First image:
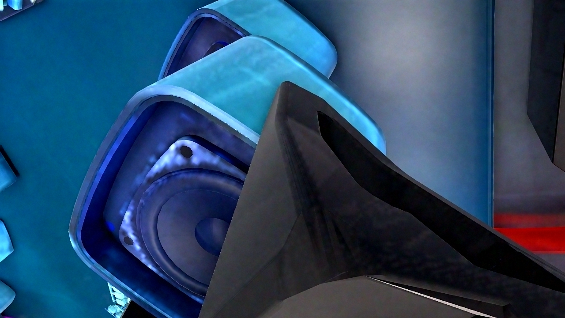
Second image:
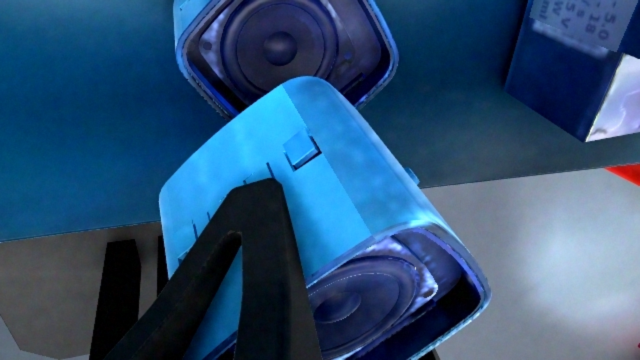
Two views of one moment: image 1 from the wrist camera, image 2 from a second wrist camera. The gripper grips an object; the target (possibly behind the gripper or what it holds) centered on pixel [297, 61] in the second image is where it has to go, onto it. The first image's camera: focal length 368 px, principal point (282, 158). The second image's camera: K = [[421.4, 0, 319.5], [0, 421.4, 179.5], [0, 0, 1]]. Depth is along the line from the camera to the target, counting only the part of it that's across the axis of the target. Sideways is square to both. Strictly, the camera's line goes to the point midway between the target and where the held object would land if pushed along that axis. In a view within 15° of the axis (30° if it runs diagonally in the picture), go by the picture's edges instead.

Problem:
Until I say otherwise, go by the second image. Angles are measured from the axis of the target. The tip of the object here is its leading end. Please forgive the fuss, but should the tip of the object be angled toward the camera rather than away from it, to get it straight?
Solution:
No
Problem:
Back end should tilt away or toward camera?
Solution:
toward
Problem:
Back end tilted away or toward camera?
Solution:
away
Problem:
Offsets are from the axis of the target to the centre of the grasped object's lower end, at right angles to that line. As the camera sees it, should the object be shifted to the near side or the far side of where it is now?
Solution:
the near side
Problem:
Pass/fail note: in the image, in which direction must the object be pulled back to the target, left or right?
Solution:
Right
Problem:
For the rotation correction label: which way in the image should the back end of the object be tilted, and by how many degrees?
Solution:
Left, 1.7°
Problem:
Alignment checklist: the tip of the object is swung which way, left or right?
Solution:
left
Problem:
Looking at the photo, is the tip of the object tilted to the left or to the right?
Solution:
To the left.
